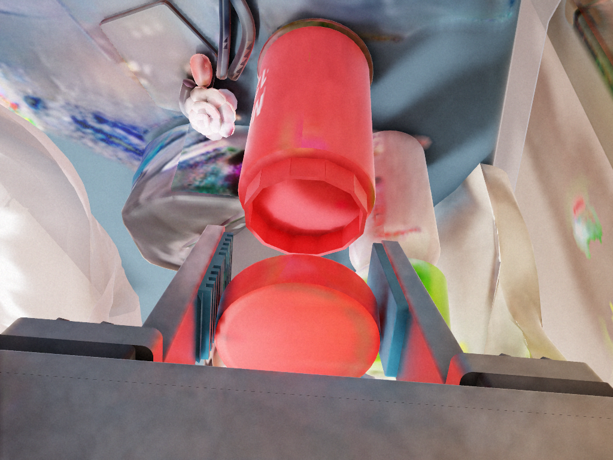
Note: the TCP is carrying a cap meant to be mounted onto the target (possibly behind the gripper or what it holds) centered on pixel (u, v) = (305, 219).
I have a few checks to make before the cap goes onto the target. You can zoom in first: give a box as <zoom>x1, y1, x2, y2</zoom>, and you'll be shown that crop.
<zoom>180, 130, 500, 450</zoom>
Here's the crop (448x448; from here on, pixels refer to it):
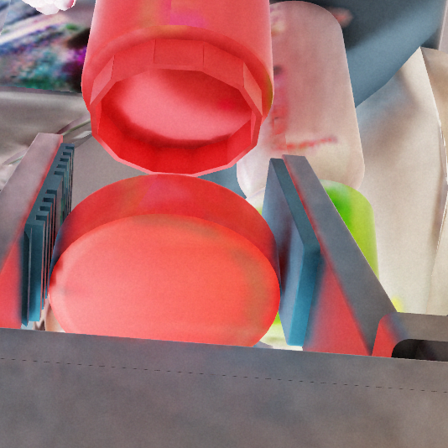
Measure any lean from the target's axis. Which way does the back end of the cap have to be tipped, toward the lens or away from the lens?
Away from the lens
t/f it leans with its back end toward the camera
true
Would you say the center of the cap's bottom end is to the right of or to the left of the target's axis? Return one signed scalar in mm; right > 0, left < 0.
0.0
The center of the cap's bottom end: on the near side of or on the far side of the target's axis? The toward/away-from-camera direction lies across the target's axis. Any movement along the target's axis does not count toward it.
Far side
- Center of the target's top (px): (175, 125)
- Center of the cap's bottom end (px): (166, 259)
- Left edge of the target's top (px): (88, 119)
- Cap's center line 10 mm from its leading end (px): (164, 294)
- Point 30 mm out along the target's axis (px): (167, 233)
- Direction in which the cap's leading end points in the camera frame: [0.02, -0.58, 0.82]
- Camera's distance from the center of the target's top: 16.8 cm
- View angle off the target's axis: 49°
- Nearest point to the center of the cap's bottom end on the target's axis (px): (167, 246)
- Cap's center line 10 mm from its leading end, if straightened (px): (163, 302)
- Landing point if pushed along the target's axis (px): (174, 139)
